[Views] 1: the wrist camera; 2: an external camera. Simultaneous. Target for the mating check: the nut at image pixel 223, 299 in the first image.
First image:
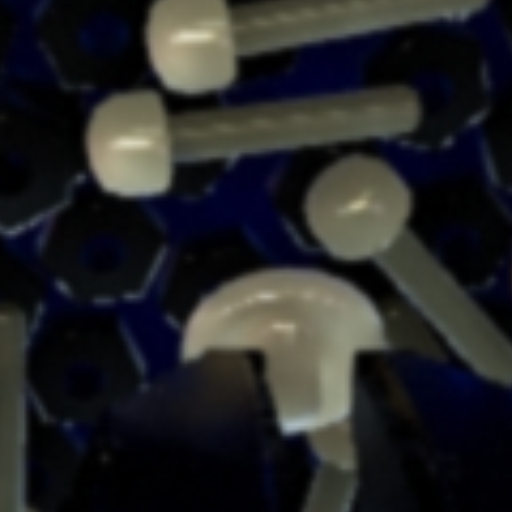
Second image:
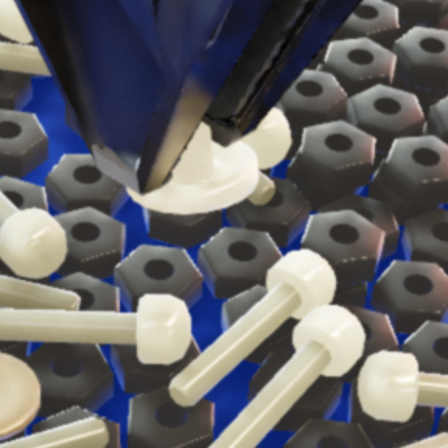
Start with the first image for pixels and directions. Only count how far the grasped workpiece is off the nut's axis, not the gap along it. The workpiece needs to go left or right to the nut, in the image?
Left
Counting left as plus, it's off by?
-2.9 mm
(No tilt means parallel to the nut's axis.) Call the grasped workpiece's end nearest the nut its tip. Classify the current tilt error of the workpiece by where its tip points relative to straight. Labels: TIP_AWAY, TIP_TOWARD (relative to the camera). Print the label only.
TIP_TOWARD
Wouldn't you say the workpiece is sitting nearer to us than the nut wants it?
Yes
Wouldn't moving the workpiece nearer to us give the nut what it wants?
No
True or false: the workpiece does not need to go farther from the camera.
False
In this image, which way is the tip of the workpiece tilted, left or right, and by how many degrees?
Right, 6 degrees
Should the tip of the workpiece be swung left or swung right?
It should be swung left.
